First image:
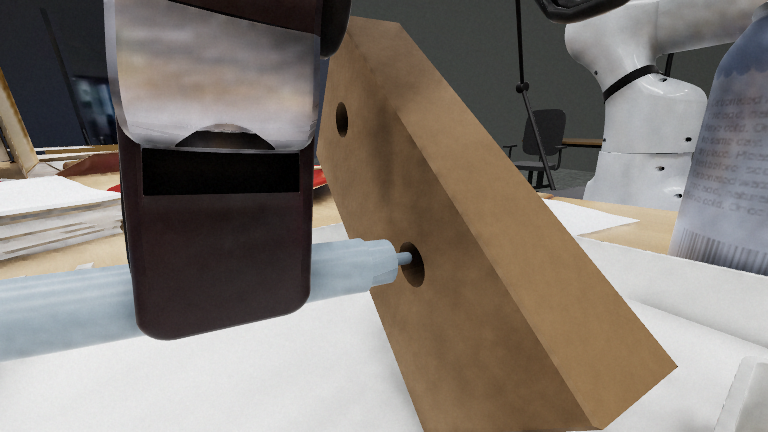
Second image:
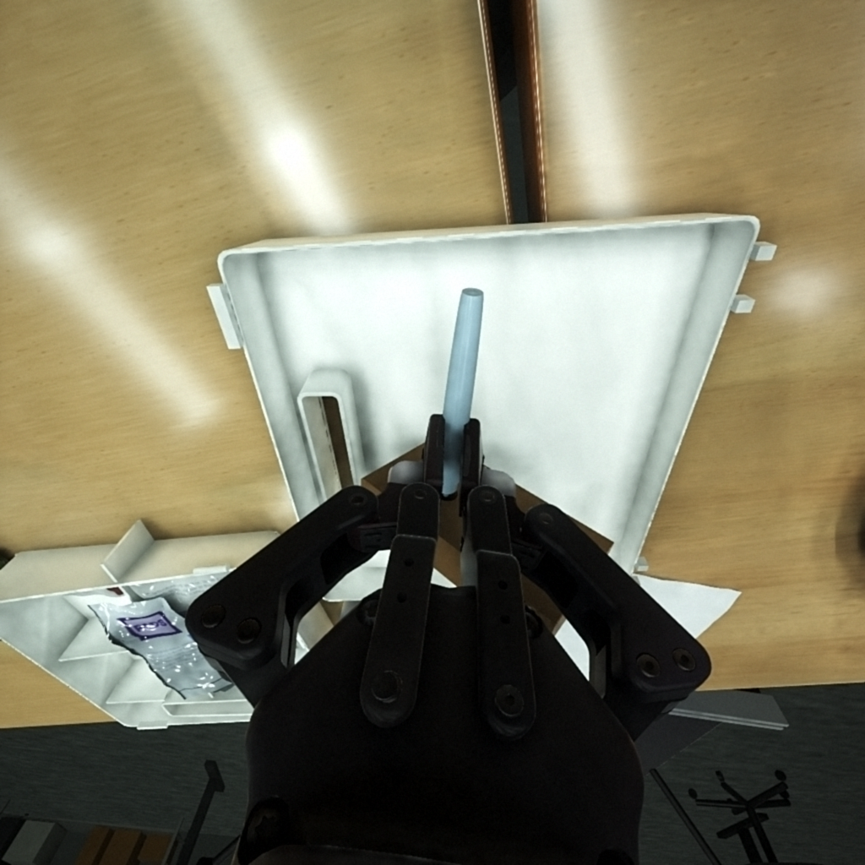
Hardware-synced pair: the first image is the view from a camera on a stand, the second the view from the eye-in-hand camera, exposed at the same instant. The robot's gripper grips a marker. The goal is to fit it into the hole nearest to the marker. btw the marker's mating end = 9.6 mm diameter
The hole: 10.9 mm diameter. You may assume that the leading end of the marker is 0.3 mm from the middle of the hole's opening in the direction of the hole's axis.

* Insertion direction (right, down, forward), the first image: [0.88, -0.16, 0.44]
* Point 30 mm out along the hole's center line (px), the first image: (279, 300)
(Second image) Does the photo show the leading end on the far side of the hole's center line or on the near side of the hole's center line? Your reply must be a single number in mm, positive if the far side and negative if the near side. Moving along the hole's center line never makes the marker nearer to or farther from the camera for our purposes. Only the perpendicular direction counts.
-2.1
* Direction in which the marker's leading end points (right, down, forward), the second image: [-0.07, 0.76, 0.65]
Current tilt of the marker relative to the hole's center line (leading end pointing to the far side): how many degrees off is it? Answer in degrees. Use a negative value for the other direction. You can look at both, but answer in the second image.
+6
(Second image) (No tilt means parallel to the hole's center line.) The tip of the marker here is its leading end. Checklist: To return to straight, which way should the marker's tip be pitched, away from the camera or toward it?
The tip should be pitched 6° toward the camera.
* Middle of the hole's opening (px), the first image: (411, 264)
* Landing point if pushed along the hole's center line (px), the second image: (445, 496)
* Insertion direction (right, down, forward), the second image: [-0.09, 0.82, 0.57]
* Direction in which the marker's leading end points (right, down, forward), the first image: [0.87, -0.06, 0.48]
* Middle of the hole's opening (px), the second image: (446, 493)
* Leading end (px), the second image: (445, 495)
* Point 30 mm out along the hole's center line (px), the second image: (454, 442)
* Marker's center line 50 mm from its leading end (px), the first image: (138, 299)
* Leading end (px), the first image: (411, 257)
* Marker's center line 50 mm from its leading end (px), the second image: (457, 412)
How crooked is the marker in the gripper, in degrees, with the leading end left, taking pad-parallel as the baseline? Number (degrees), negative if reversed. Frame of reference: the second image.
+1
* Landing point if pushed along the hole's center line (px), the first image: (412, 257)
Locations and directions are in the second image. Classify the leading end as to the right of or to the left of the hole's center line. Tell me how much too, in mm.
Left, 0.3 mm
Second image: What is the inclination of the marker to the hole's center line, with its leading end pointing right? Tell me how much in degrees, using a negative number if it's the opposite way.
0
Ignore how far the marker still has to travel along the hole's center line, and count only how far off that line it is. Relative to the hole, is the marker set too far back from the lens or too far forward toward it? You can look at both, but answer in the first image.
Too far forward toward the lens, 1.4 mm.
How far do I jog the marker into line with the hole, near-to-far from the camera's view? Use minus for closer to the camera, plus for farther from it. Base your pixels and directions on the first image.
+1.4 mm
